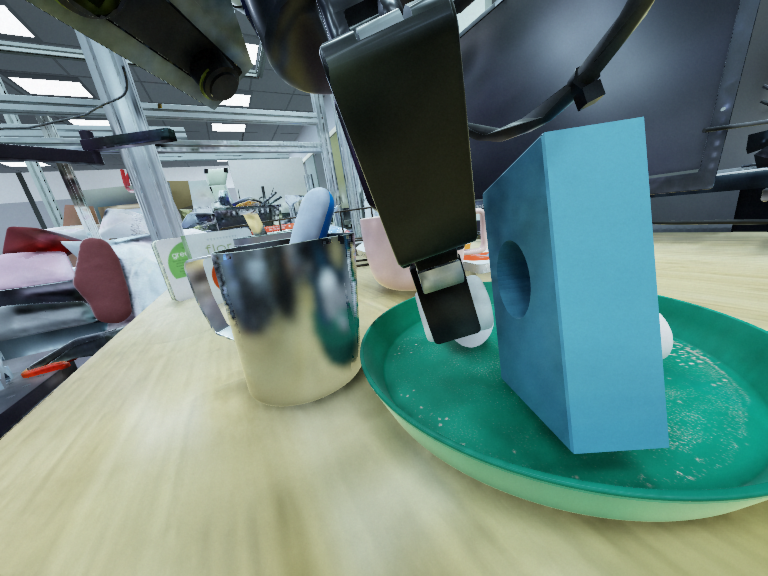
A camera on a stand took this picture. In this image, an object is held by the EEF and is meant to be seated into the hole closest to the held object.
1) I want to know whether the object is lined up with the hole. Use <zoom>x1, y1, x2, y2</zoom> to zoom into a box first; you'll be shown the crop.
<zoom>380, 200, 580, 400</zoom>
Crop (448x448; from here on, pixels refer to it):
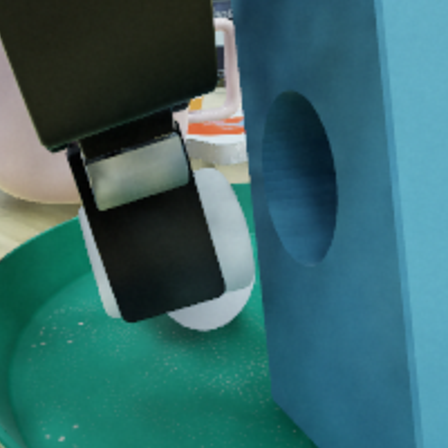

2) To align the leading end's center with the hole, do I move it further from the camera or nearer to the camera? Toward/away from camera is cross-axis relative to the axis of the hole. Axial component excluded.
nearer

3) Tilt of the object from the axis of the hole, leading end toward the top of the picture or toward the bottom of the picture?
up

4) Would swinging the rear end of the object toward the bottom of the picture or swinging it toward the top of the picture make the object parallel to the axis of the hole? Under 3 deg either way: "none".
up

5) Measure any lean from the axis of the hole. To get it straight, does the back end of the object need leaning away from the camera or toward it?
Toward the camera

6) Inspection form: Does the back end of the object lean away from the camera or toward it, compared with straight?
The back end leans 3° away from the camera.

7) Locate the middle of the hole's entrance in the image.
[294, 178]

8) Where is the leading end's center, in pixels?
[233, 225]

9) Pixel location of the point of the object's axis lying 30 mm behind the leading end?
[102, 260]

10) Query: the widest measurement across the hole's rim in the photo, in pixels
176 px

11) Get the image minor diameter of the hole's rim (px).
73 px

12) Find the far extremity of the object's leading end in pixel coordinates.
[219, 224]

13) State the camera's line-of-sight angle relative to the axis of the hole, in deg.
69 deg

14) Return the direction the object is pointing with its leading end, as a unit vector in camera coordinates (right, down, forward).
[0.96, -0.27, -0.12]

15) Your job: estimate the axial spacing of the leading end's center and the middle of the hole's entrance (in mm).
4.3 mm

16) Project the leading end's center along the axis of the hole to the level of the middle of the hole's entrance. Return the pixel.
[253, 222]

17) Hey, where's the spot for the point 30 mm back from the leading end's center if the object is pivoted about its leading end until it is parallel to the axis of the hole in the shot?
[98, 240]

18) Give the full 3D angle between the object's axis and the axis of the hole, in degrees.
9 deg

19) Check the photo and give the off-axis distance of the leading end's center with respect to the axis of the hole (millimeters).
27.1 mm
